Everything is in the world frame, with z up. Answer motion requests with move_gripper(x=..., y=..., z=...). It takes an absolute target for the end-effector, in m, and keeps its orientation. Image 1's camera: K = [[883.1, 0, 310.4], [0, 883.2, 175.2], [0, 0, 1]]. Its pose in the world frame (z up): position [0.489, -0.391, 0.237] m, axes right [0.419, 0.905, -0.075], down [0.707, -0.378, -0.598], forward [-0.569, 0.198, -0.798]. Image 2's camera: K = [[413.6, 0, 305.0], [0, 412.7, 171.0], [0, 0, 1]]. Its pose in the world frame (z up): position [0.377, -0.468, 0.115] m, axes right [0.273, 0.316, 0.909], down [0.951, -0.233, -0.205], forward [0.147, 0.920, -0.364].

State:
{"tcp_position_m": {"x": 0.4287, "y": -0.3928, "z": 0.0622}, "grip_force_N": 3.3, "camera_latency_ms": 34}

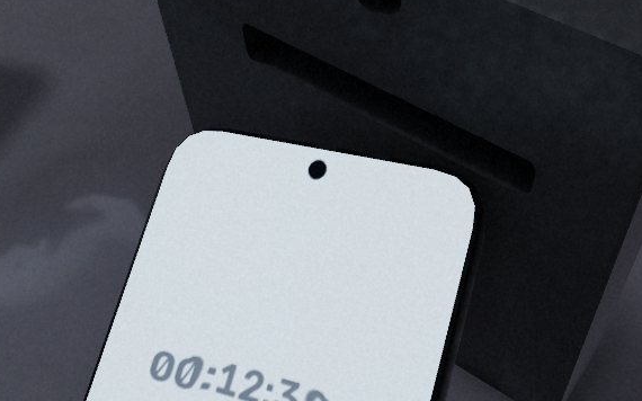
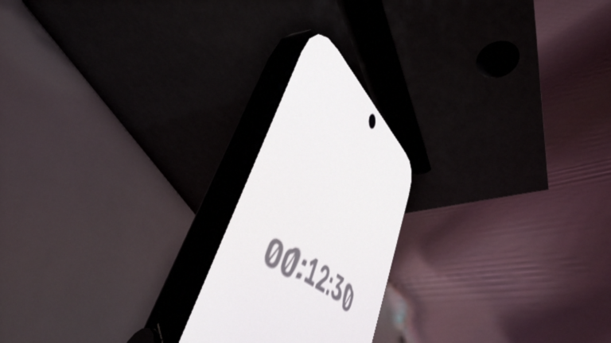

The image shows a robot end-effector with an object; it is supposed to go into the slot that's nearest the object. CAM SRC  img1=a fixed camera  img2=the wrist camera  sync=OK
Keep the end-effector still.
move_gripper(x=0.4287, y=-0.3928, z=0.0622)

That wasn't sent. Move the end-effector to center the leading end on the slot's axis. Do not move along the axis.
move_gripper(x=0.4323, y=-0.3909, z=0.0685)
